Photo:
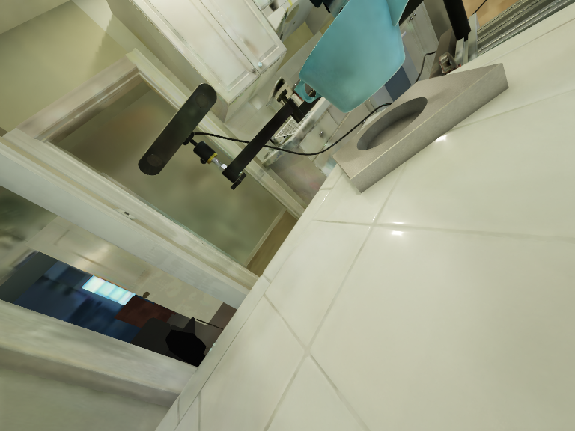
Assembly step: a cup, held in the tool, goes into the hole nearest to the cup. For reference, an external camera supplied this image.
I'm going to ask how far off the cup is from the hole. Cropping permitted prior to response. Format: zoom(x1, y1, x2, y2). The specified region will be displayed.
zoom(280, 10, 480, 210)
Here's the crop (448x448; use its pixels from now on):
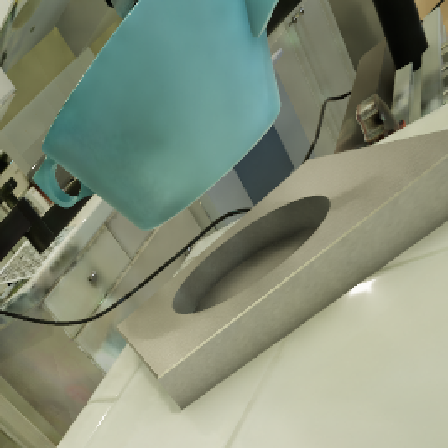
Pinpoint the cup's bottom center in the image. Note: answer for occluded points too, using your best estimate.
[204, 177]
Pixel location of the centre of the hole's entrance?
[240, 258]
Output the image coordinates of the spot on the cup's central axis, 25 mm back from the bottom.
[176, 129]
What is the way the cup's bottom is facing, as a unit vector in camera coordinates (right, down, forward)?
[0.69, 0.64, 0.34]
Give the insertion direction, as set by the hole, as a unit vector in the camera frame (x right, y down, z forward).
[0.70, 0.62, 0.36]
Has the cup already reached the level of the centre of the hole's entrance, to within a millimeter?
no
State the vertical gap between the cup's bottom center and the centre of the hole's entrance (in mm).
44.0
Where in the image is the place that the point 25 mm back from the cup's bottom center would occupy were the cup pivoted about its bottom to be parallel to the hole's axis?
[176, 129]
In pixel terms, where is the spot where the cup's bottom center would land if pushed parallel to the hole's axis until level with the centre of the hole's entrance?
[248, 250]
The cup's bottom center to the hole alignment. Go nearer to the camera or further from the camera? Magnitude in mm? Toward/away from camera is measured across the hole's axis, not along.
Hard to tell from this view: probably between 7.0 mm nearer and 4.0 mm further. A closer look or another angle would help.
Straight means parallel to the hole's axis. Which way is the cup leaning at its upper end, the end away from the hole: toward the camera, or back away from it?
Back away from it
